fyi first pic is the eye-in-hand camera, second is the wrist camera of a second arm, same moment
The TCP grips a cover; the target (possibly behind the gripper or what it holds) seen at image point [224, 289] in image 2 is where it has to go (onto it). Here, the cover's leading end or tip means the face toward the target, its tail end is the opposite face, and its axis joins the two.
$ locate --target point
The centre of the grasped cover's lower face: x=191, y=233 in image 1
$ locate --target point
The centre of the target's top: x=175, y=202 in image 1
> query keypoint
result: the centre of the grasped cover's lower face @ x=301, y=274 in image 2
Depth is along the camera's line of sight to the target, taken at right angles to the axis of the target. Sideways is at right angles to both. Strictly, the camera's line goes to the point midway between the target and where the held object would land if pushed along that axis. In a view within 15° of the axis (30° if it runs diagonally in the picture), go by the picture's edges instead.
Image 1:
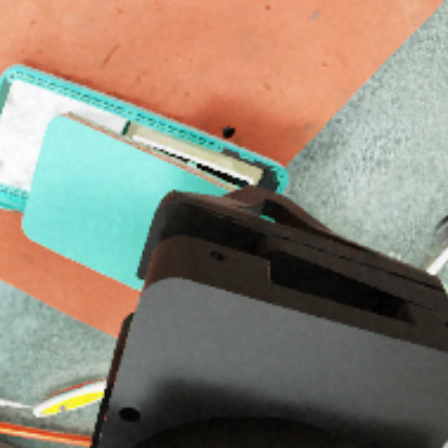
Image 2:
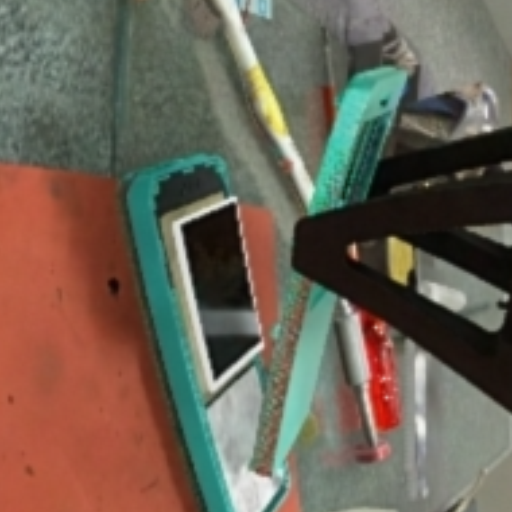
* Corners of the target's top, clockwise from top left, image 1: x=133, y=135, x=255, y=180, x=212, y=260, x=94, y=226
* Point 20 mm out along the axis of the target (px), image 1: x=185, y=226
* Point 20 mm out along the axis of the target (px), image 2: x=281, y=277
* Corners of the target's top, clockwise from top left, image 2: x=176, y=220, x=236, y=195, x=265, y=347, x=215, y=392
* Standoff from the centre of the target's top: 27 mm
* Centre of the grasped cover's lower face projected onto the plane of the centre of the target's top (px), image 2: x=222, y=289
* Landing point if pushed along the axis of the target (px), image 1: x=176, y=200

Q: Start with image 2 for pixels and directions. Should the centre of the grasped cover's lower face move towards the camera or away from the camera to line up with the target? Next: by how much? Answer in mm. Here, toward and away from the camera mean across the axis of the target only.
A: Away, 1 mm

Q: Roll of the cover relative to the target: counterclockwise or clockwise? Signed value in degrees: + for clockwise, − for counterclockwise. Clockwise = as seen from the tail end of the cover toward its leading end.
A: -3.9

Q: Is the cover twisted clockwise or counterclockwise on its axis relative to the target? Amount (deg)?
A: Counterclockwise, 3.9 degrees

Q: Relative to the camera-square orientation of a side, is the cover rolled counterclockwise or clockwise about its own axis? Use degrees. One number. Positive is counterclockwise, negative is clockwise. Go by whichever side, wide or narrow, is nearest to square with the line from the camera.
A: 21.2

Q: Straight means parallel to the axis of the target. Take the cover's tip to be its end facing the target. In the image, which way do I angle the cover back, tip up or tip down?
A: Tip down

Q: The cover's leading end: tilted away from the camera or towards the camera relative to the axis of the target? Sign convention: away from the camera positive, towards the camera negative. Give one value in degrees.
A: -11.0
